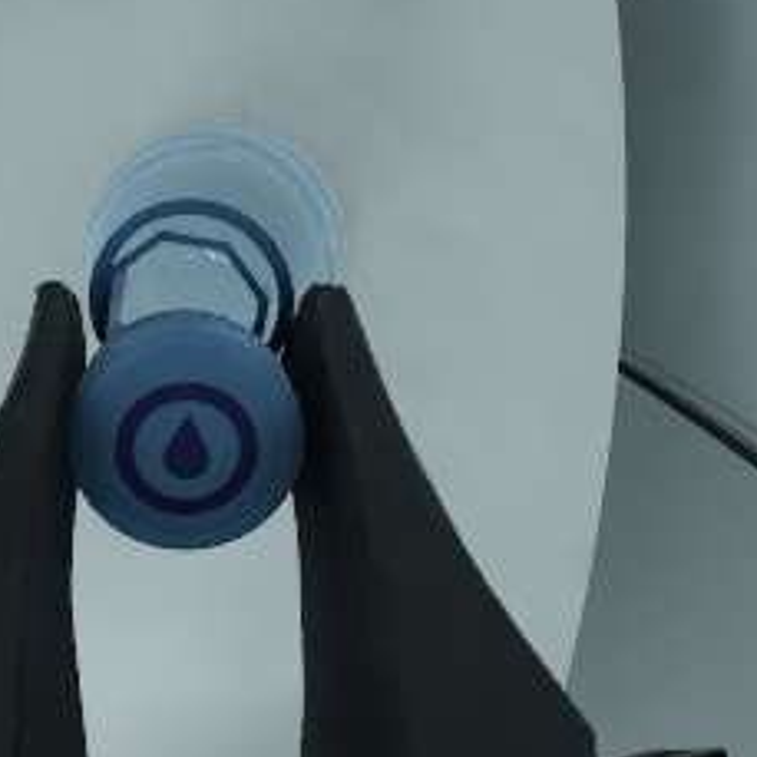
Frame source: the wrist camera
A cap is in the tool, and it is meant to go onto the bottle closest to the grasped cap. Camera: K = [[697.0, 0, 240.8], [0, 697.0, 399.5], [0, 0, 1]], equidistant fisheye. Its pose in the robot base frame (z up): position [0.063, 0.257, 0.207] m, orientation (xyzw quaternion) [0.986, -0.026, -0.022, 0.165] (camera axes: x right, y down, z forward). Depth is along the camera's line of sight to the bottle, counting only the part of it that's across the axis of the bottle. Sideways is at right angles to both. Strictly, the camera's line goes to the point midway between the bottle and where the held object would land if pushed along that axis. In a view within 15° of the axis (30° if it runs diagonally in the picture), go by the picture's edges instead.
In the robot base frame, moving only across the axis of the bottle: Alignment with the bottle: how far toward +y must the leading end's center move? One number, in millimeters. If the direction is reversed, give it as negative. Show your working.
Move to the right ≈ -5.8 mm, along [0.90, -0.44, 0.00]
Move away from the viewer ≈ -12.5 mm, along [-0.44, -0.90, 0.00]
y: -5.8 × -0.44 + -12.5 × -0.9 = 13.8 mm
Answer: 13.8
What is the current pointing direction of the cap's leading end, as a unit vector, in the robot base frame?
[-0.13, 0.00, -0.99]
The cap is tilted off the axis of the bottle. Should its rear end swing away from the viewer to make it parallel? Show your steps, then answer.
Leading end at (184, 415)
10 mm back along its center line: (186, 441)
If it were straight, that would be at (175, 442)
The difference has a component of 4.3 px toward the viewer
At about 7.03 px/mm, that's 4.3 / 7.03 = 0.6 mm
Its rear end leans asin(0.6 / 10) = 3° that way, so its leading end points away from the viewer
Answer: yes
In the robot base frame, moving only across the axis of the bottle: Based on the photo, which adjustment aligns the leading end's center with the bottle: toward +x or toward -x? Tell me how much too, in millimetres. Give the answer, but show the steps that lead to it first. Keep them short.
Move to the right ≈ -5.8 mm, along [0.90, -0.44, 0.00]
Move away from the viewer ≈ -12.5 mm, along [-0.44, -0.90, 0.00]
x: -5.8 × 0.9 + -12.5 × -0.44 = 0.3 mm
Answer: 0.3 mm +x
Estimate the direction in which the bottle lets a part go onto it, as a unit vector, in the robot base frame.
[0.00, 0.00, -1.00]
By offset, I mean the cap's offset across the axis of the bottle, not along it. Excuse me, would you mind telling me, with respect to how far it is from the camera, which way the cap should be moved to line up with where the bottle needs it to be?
Nearer the camera
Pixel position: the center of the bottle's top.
(180, 317)
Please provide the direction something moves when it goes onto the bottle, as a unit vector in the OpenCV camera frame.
[0.03, -0.33, 0.94]
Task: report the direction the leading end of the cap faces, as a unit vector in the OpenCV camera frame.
[-0.10, -0.32, 0.94]
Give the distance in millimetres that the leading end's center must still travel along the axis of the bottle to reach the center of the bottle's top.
Hard to tell from nearly end-on: probably 0 to 11 mm. A look from the side would help.
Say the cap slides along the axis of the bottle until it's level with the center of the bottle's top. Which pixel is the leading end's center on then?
(186, 409)
